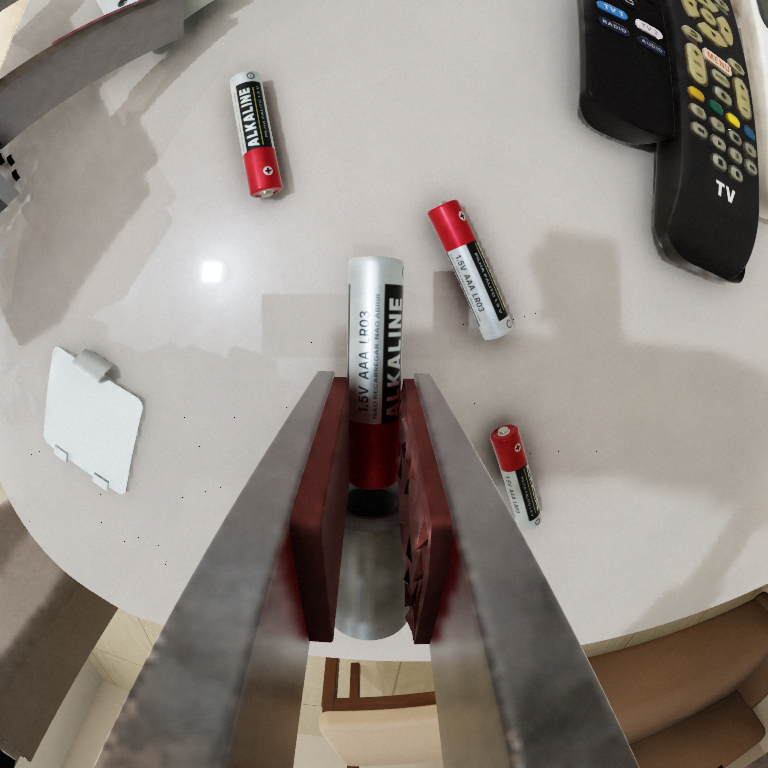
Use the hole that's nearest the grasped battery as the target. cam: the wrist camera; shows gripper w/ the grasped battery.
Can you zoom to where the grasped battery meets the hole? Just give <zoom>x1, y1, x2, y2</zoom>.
<zoom>230, 320, 530, 620</zoom>
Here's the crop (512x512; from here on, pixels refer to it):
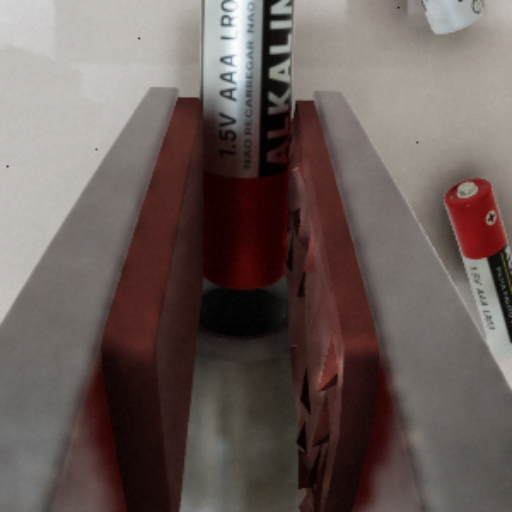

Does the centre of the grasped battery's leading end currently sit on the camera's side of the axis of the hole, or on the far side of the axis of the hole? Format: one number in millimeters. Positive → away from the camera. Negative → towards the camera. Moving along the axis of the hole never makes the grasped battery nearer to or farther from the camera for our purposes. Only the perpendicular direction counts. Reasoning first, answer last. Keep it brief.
Leading end at [242, 280], hole at [239, 309]
Gap along the axis ≈ 2.9 mm
Pushed straight in, it lands at [242, 300]
Its miss has a component of 9.9 px away from the camera
Scale that way ≈ 4.52 px/mm
Offset = 9.9 / 4.52 = 2.2 mm
Answer: 2.2

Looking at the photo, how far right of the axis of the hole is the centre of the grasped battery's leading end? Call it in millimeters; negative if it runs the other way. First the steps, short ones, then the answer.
Leading end at [242, 280], hole at [239, 309]
Gap along the axis ≈ 2.9 mm
Pushed straight in, it lands at [242, 300]
Its miss has a component of 2.7 px right
Scale that way ≈ 8.32 px/mm
Offset = 2.7 / 8.32 = 0.3 mm
Answer: 0.3

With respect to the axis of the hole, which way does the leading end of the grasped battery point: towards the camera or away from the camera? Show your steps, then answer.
If it were straight, the grasped battery would be seen about 59° from end-on
It's seen about 63° from end-on
Its rear end leans 63 - 59 = 4° away from the camera, so its leading end points towards the camera
Answer: Towards
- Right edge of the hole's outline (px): [285, 310]
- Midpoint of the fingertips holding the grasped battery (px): [244, 181]
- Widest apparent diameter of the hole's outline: 92 px
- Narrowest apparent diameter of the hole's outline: 51 px
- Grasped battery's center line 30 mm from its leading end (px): [247, 26]
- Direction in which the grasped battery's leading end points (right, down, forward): [-0.02, 0.98, 0.20]
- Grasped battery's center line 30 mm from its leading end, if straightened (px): [248, 29]
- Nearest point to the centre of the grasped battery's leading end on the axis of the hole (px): [239, 289]
